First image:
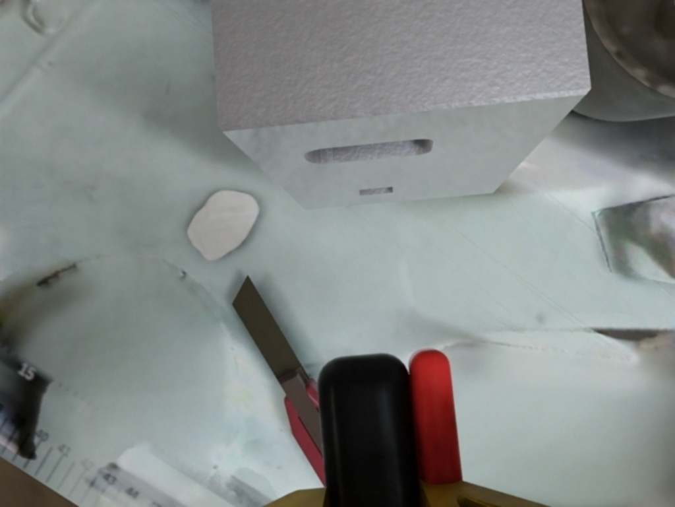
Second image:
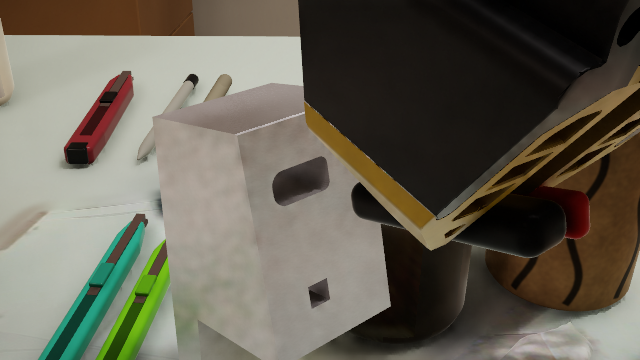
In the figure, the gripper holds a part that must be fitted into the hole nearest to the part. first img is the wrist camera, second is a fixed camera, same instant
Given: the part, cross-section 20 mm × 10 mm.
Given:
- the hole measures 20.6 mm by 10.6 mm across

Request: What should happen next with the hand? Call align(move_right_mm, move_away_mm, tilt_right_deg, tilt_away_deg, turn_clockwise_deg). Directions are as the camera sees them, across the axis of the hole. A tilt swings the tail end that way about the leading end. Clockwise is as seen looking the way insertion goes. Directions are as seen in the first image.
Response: align(0.2, 3.1, -1, 2, -2)
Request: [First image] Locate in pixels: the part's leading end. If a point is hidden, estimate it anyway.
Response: (382, 352)
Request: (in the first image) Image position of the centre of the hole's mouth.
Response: (368, 152)
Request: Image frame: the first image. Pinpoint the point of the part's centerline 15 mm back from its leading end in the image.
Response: (392, 454)
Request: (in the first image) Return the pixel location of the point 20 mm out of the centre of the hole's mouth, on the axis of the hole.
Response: (377, 276)
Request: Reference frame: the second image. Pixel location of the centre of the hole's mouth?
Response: (301, 181)
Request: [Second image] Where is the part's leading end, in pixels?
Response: (374, 190)
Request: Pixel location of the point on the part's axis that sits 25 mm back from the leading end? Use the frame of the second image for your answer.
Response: (450, 204)
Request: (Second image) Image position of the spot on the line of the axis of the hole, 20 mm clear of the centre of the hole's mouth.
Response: (346, 193)
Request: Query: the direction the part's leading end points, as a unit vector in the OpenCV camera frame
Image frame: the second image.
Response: [-0.64, -0.12, 0.76]
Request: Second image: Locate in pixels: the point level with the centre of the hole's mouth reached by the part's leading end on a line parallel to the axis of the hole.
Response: (299, 171)
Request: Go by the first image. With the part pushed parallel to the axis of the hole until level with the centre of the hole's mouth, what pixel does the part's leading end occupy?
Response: (366, 147)
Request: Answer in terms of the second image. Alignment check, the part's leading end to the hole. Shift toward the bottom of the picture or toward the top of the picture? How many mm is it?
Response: 2.7 mm down
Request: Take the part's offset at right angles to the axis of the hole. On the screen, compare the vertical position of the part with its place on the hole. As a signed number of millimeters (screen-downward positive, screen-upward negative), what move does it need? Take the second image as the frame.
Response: +2.7 mm
